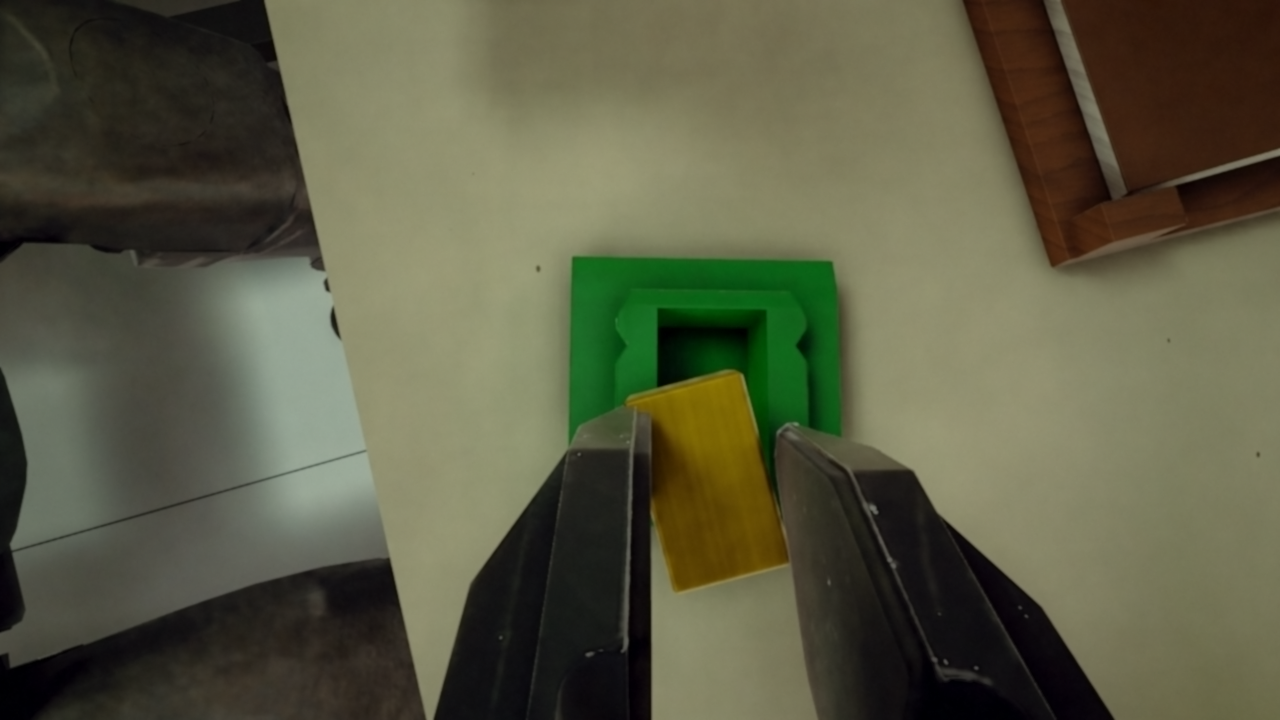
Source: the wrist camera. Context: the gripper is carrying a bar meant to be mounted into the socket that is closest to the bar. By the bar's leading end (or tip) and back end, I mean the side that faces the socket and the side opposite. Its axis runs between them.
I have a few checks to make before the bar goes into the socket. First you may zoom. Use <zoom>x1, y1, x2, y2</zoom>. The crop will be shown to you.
<zoom>350, 120, 950, 720</zoom>
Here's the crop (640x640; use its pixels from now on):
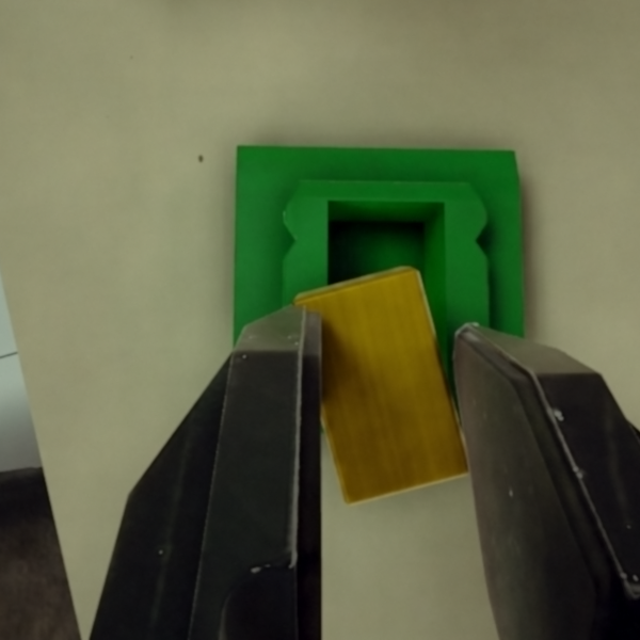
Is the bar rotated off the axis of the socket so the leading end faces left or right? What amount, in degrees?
Right, 4°
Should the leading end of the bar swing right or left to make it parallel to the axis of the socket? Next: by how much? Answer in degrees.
Left, 4°
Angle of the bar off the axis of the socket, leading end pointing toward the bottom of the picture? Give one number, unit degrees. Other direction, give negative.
-8
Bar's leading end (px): [374, 372]
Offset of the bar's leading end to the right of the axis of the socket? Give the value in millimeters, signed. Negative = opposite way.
-2.7
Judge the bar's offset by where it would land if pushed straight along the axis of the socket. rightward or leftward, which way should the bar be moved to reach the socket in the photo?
rightward
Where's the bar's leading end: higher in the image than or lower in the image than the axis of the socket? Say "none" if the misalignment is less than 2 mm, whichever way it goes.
Lower
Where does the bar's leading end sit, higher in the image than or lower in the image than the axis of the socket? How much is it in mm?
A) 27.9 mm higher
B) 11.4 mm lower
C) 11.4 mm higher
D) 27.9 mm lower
B
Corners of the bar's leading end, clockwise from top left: [293, 295], [406, 264], [456, 449], [342, 479]
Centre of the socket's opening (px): [386, 293]
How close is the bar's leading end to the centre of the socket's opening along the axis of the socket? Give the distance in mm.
Hard to tell from nearly end-on: about 1 to 15 mm. A side view would settle it.
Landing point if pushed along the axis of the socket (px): [369, 372]
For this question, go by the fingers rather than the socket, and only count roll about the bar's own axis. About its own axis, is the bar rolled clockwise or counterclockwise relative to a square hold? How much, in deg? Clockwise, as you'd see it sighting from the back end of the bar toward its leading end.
Counterclockwise, 16°
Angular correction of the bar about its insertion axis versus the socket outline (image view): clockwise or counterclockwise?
clockwise
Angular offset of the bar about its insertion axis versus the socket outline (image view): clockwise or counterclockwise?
counterclockwise
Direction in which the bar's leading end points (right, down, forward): [0.02, 0.01, 1.00]
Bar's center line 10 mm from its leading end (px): [379, 382]
